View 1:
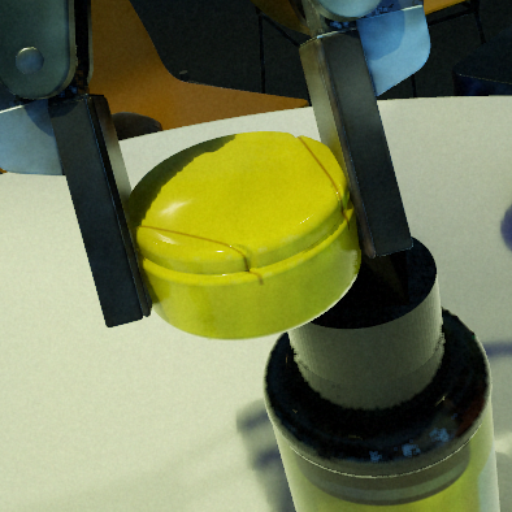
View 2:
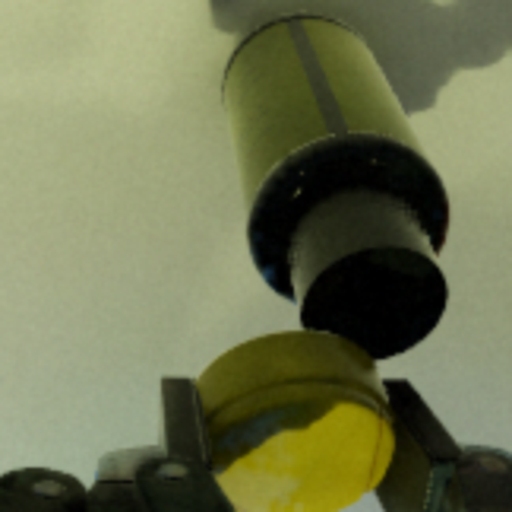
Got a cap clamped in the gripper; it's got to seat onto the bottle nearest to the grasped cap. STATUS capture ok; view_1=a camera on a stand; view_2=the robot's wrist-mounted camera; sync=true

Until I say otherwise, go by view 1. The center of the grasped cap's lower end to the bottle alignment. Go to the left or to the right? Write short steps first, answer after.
Leading end at [251, 262], bottle at [354, 272]
Gap along the axis ≈ 17.2 mm
Pushed straight on, it lands at [269, 332]
Its miss has a component of 95.7 px to the left
Scale that way ≈ 5.03 px/mm
Offset = 95.7 / 5.03 = 19.0 mm
Answer: right
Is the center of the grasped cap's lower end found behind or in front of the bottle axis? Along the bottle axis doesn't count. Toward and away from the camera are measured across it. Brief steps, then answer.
View 1: leading end at [251, 262], bottle at [354, 272]
View 2: leading end at [284, 401], bottle at [374, 307]
Let g be the gap along the axis, d the offset away from view 1's camera, and s the offset to the right in view 1
s ≈ -19.0 mm
In view 1 it looks 4.5 mm out along the axis: 0.78 g + 0.63 d + 0.05 s = 4.5
In view 2 it looks 12.6 mm out along the axis: 0.69 g - 0.62 d + 0.37 s = 12.6
Solving: g = 17.1 mm, d = -12.6 mm
Answer: in front
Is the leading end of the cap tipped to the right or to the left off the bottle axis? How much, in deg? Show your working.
Leading end at [251, 262]
10 mm back along its center line: [240, 217]
If it were straight, that would be at [239, 217]
The difference has a component of 1.0 px to the right
At about 5.67 px/mm, that's 1.0 / 5.67 = 0.2 mm
Its rear end leans asin(0.2 / 10) = 1° that way, so its leading end points to the left
Answer: left, 1 deg
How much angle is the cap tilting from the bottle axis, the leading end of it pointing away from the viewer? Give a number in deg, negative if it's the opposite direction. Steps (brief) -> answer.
If it were straight, the cap would be seen about 53° from end-on
It's seen about 53° from end-on
Its rear end leans 53 - 53 = 0°
Answer: 0
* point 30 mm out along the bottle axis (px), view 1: [332, 147]
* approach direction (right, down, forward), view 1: [0.22, 0.86, 0.45]
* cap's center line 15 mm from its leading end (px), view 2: [295, 460]
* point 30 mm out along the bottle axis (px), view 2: [406, 413]
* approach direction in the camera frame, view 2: [0.03, -0.62, 0.79]
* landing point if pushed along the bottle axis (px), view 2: [275, 342]
